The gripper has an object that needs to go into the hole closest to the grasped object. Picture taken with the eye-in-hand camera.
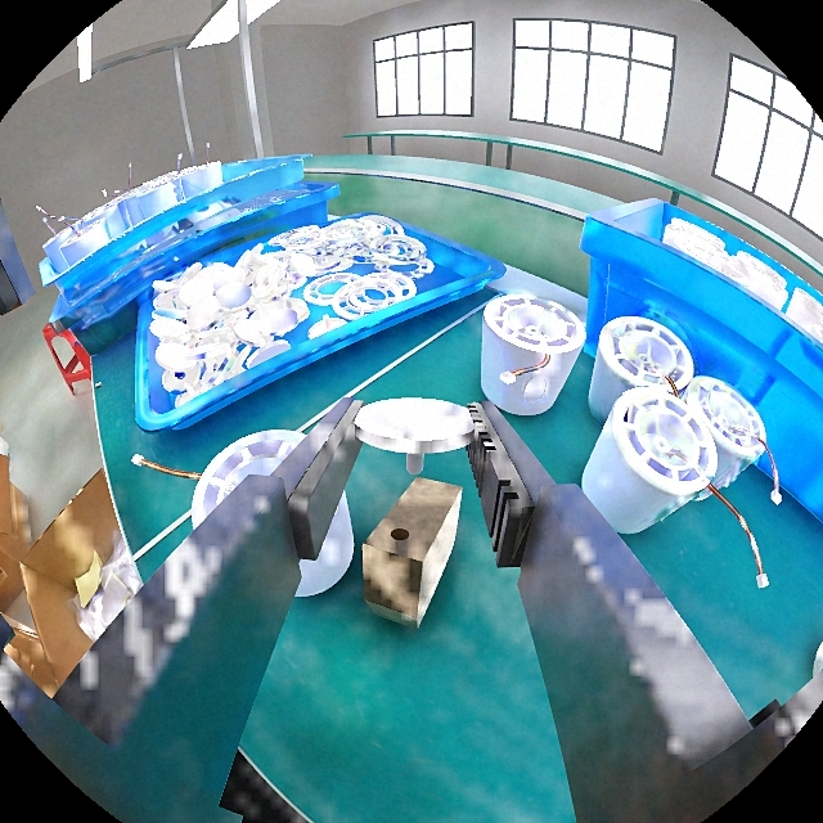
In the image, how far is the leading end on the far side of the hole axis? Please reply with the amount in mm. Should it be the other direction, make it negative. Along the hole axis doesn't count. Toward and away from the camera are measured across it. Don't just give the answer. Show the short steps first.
Leading end at (414,471), hole at (399,534)
Gap along the axis ≈ 22.3 mm
Pushed straight in, it lands at (410,535)
Its miss has a component of 0.6 px closer to the camera
Scale that way ≈ 2.01 px/mm
Offset = 0.6 / 2.01 = 0.3 mm
So: -0.3
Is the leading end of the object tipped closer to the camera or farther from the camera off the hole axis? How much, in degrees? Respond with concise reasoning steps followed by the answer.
Leading end at (414,471)
10 mm back along its center line: (415,438)
If it were straight, that would be at (416,438)
The difference has a component of 0.2 px farther from the camera
At about 1.47 px/mm, that's 0.2 / 1.47 = 0.1 mm
Its back end leans asin(0.1 / 10) = 1° that way, so its leading end points closer to the camera
So: closer, 1 deg
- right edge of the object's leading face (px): (422,472)
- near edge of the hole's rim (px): (399,540)
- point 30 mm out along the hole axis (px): (404,445)
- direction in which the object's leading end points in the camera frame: [-0.02, 0.95, 0.30]
